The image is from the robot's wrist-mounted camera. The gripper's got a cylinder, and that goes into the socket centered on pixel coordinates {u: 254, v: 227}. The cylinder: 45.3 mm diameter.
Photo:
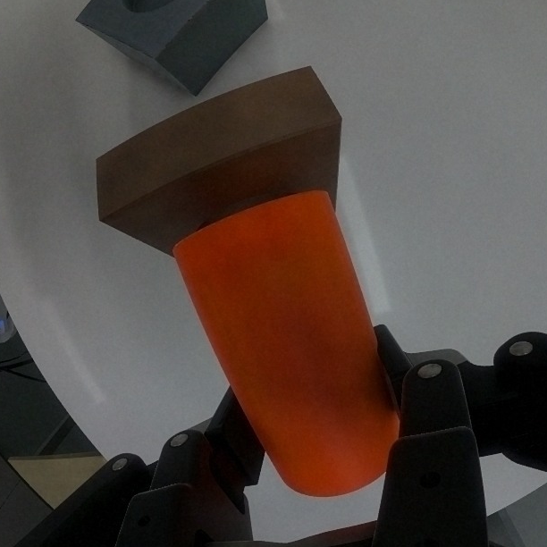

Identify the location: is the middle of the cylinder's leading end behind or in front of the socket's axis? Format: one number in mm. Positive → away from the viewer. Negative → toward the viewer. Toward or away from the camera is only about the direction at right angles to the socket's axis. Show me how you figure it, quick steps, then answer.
Leading end at [249, 220], socket at [254, 227]
Gap along the axis ≈ 9.0 mm
Pushed straight in, it lands at [240, 193]
Its miss has a component of 35.9 px toward the viewer
Scale that way ≈ 1.28 px/mm
Offset = 35.9 / 1.28 = 28.0 mm
So: -28.0

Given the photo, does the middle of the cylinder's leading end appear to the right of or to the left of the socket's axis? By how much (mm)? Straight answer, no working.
Left, 0.8 mm

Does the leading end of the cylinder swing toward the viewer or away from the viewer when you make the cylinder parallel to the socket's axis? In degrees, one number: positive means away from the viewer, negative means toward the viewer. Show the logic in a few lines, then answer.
If it were straight, the cylinder would be seen about 66° from end-on
It's seen about 84° from end-on
Its tail end leans 84 - 66 = 18° away from the viewer, so its leading end points toward the viewer
So: +18

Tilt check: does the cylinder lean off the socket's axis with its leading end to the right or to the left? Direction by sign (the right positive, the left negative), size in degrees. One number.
-2
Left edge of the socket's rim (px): [195, 248]
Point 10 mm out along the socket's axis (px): [262, 251]
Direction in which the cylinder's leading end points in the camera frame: [-0.34, -0.92, -0.18]
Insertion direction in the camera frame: [-0.33, -0.93, 0.14]
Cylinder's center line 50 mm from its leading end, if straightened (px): [310, 396]
